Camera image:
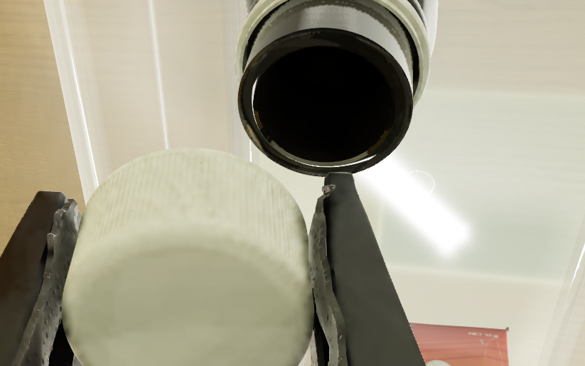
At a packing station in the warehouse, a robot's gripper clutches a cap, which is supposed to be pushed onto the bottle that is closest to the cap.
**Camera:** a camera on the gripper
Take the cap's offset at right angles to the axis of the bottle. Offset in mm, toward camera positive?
-12 mm
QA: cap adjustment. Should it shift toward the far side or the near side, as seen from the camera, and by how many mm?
Near side, 12 mm
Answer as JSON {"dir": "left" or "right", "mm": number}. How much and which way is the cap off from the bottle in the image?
{"dir": "left", "mm": 12}
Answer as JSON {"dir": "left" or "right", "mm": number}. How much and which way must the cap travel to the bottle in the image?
{"dir": "right", "mm": 12}
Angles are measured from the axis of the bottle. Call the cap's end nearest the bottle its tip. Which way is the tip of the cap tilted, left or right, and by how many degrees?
Left, 9 degrees
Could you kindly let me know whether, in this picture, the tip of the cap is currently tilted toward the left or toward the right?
The tip is tilted toward the left.
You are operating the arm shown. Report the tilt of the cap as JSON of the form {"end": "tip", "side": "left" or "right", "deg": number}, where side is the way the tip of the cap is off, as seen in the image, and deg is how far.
{"end": "tip", "side": "left", "deg": 9}
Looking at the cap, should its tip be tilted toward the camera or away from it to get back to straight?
toward
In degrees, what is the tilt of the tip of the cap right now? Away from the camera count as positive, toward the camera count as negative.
+8°
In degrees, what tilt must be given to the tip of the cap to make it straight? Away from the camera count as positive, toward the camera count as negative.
-8°
